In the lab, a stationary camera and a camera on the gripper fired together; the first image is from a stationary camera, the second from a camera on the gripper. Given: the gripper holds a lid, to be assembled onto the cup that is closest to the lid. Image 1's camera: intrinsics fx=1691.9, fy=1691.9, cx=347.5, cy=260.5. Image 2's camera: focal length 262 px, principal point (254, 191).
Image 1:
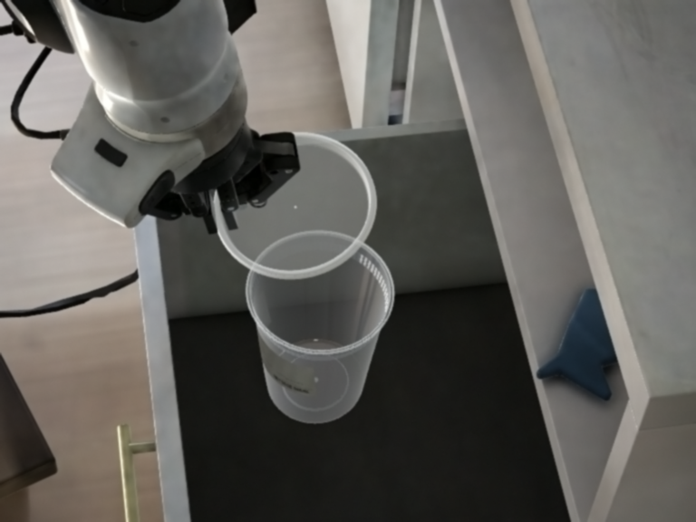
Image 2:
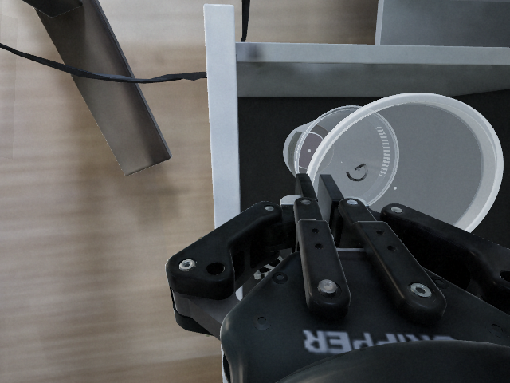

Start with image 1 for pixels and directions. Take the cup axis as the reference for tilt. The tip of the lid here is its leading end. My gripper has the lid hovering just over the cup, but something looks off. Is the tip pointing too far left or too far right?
Too far right.
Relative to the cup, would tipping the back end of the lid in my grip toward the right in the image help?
Yes
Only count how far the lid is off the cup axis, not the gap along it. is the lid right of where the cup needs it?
no
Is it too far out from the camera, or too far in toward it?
Too far in toward the camera, 4.7 mm.
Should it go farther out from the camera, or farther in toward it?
Farther out from the camera, 4.7 mm.
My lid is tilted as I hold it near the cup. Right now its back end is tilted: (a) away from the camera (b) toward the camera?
b
